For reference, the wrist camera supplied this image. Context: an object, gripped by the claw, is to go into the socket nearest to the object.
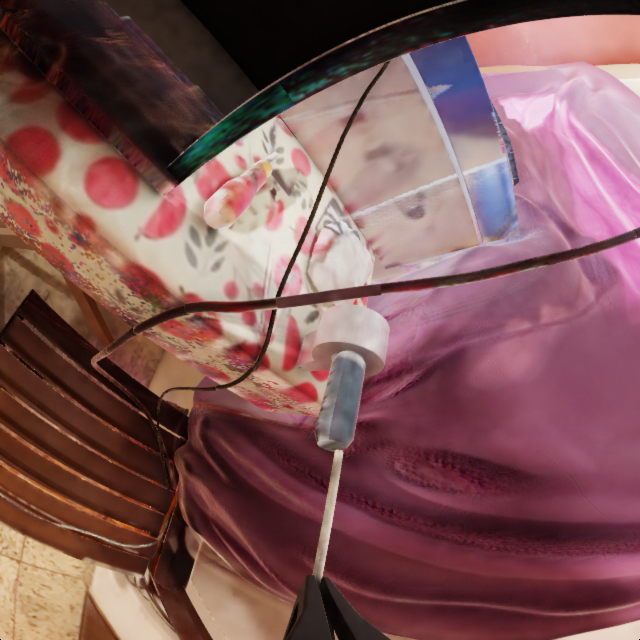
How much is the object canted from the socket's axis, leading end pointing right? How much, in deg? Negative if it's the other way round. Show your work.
Leading end at (350, 358)
50 mm back along its center line: (337, 425)
If it were straight, that would be at (333, 431)
The difference has a component of 3.1 px right
At about 1.73 px/mm, that's 3.1 / 1.73 = 1.8 mm
Its back end leans asin(1.8 / 50) = 2° that way, so its leading end points left
Final answer: -2

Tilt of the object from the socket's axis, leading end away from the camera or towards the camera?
Away

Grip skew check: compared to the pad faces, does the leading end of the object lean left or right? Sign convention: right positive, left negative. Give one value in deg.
+2

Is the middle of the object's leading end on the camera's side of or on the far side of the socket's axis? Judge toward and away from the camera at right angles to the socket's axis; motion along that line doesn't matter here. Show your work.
Leading end at (350, 358), socket at (347, 361)
Gap along the axis ≈ 2.9 mm
Pushed straight in, it lands at (350, 354)
Its miss has a component of 7.2 px towards the camera
Scale that way ≈ 0.67 px/mm
Offset = 7.2 / 0.67 = 10.7 mm
Final answer: Camera's side
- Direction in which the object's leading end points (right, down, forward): [0.19, -0.68, 0.71]
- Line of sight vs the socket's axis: 64 degrees
